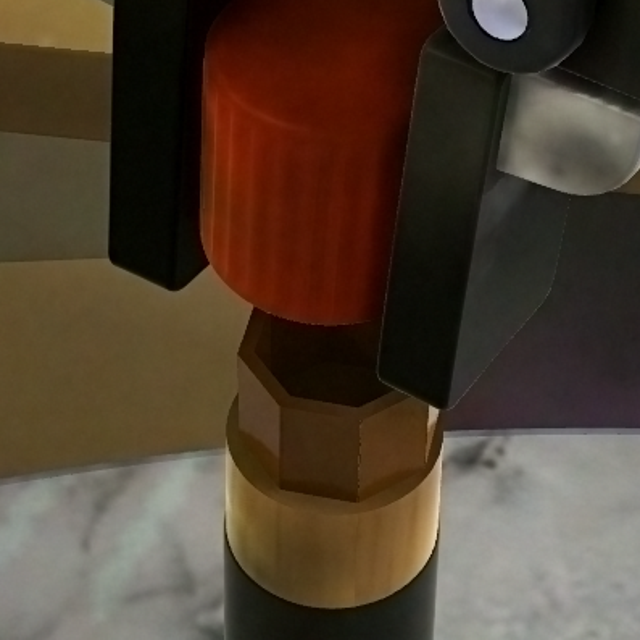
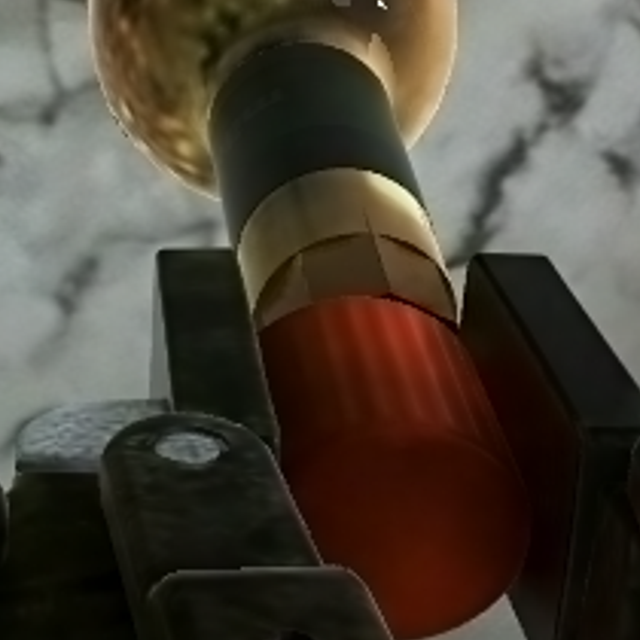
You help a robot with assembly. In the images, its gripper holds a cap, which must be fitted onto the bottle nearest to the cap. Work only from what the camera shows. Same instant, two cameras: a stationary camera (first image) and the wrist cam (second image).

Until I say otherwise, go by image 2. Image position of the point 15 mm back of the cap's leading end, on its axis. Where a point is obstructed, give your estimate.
(379, 511)
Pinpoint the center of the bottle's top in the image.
(372, 380)
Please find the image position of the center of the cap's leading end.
(349, 403)
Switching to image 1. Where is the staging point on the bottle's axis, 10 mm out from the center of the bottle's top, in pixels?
(343, 262)
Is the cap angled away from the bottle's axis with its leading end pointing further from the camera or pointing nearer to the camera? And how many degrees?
further, 3 deg
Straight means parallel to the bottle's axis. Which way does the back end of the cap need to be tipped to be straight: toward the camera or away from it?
The back end needs to be tipped away from the camera.
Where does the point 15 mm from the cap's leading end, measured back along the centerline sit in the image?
(330, 105)
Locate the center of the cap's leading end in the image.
(327, 226)
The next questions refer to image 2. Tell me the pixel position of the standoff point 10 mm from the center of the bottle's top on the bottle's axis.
(389, 440)
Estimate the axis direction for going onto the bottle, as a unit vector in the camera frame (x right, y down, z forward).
[-0.02, -0.49, 0.87]
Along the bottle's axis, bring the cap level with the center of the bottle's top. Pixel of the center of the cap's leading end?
(335, 347)
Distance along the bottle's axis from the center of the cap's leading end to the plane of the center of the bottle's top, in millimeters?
9 mm
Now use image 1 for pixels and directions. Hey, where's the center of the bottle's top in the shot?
(341, 340)
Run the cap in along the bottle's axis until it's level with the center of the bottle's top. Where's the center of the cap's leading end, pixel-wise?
(326, 299)
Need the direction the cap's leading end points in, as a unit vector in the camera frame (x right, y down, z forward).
[-0.08, 0.69, 0.72]
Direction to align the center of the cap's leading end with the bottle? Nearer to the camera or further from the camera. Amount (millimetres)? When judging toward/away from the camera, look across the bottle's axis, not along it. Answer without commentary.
nearer, 5 mm
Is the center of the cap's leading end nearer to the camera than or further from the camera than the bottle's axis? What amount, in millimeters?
further, 5 mm
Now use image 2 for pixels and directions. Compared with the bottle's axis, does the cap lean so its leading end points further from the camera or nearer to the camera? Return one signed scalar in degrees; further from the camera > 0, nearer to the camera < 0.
-3
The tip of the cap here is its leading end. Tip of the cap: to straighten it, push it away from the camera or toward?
Away
